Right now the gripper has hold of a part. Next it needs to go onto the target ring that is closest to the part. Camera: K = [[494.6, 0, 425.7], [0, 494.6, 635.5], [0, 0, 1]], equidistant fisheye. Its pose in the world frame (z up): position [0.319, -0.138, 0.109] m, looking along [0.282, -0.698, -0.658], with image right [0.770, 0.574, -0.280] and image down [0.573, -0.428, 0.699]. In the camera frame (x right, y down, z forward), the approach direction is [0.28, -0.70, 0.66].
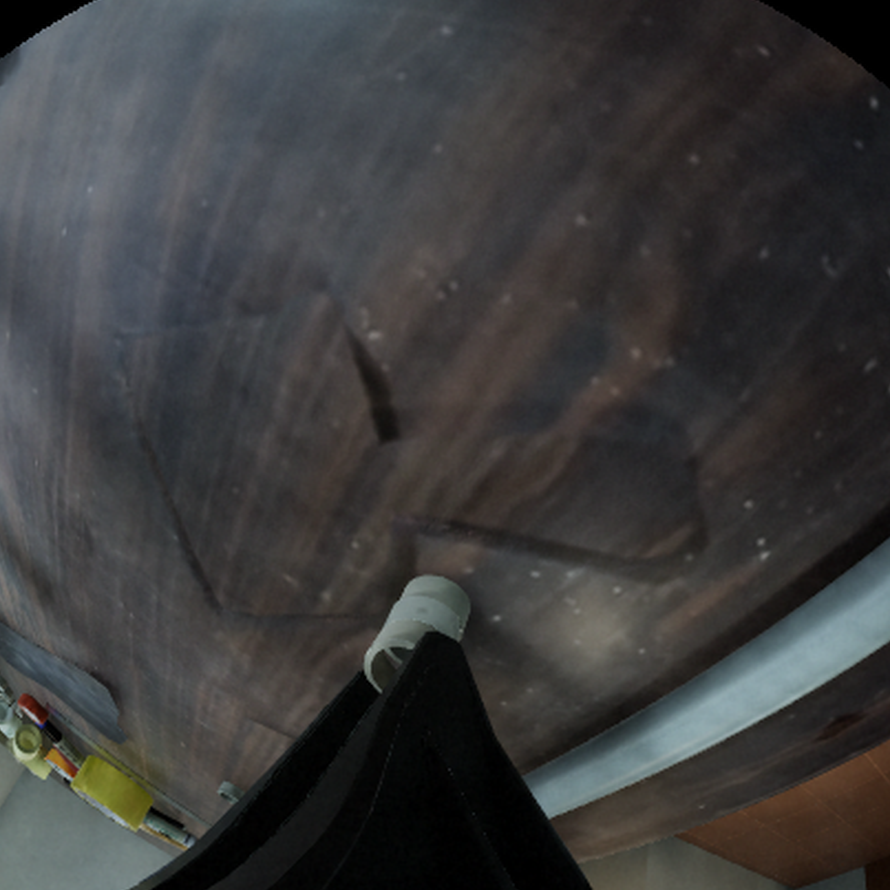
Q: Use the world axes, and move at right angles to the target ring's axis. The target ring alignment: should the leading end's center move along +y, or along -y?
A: -y
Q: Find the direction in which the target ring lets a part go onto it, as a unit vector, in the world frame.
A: [0.00, 0.00, -1.00]
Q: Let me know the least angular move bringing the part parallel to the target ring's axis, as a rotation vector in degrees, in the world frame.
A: [11, 8, 0]
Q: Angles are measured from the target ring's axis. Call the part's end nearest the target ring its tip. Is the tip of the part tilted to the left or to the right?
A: The tip is tilted to the right.
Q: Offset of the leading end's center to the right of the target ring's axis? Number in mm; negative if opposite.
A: 0.2
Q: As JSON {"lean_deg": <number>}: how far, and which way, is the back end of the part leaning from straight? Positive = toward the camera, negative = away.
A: {"lean_deg": 13}
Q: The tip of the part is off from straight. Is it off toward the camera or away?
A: away
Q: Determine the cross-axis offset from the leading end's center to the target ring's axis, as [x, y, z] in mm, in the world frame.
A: [0.5, -2.0, 0.0]
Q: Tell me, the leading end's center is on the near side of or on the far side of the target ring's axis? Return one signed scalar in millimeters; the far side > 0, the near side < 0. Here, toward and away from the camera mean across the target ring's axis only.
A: -2.1
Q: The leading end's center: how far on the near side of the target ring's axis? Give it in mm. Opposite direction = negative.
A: 2.1
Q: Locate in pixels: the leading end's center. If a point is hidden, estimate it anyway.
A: [414, 652]
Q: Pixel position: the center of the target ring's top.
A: [415, 646]
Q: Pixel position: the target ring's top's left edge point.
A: [380, 632]
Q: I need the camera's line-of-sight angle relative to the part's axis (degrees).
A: 38
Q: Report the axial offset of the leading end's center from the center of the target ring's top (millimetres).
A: 3.8
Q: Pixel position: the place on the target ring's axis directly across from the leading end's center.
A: [411, 656]
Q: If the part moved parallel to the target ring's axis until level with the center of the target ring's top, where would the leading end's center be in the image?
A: [418, 642]
